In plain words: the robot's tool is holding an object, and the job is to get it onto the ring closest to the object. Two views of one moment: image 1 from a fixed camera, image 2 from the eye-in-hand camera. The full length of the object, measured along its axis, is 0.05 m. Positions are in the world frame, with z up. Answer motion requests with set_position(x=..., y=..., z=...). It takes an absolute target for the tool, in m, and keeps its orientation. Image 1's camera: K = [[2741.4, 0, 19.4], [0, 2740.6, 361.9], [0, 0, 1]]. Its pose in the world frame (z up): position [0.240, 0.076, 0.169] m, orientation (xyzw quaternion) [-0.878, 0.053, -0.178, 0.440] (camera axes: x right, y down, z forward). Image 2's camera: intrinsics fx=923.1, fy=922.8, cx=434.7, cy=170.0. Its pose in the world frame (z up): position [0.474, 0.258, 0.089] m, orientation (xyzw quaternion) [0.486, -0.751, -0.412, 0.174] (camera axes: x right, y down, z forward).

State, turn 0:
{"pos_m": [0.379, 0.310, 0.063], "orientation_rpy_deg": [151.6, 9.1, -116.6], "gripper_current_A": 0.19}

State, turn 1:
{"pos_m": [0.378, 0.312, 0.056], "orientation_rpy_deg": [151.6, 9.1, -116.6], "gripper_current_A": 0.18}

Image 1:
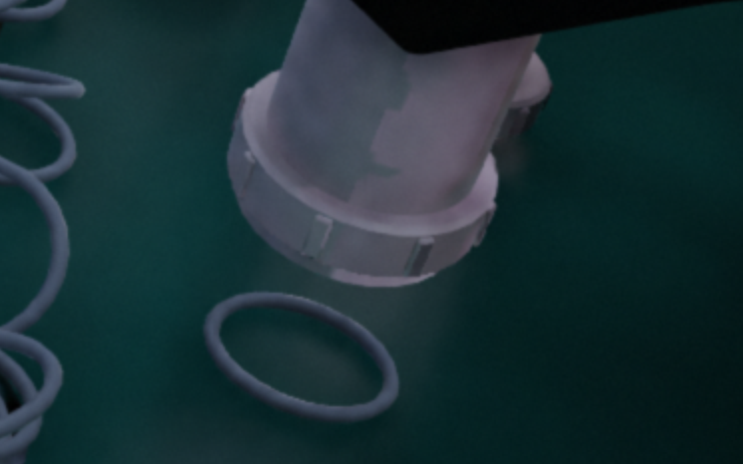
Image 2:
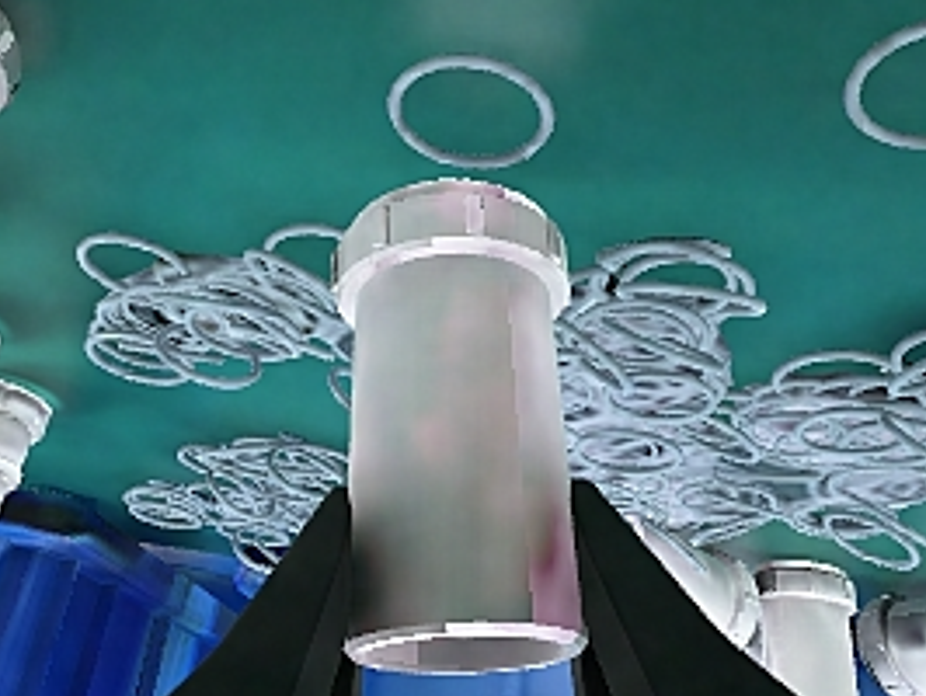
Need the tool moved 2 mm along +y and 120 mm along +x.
set_position(x=0.498, y=0.314, z=0.056)
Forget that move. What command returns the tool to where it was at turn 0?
set_position(x=0.379, y=0.310, z=0.063)
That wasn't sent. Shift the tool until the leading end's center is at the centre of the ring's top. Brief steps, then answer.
Now at [0.378, 0.312, 0.056]
Move by [0.001, -0.001, -0.019]
x: 0.378 + 0.001 = 0.379
y: 0.312 - 0.001 = 0.311
z: 0.056 - 0.019 = 0.037
=> set_position(x=0.379, y=0.311, z=0.037)
